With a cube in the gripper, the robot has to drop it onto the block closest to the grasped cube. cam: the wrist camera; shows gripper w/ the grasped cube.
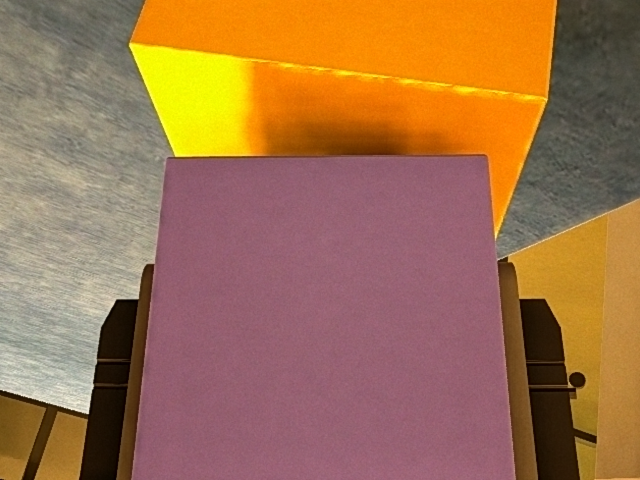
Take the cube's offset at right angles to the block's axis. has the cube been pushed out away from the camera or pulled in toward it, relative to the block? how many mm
pulled in toward the camera, 9.4 mm
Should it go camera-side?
No.
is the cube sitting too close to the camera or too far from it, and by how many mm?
too close to the camera, 9.4 mm
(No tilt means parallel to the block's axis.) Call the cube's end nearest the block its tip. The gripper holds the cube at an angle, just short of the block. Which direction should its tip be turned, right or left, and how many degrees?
Right, 11 degrees
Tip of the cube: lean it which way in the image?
Right
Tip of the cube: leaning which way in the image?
Left
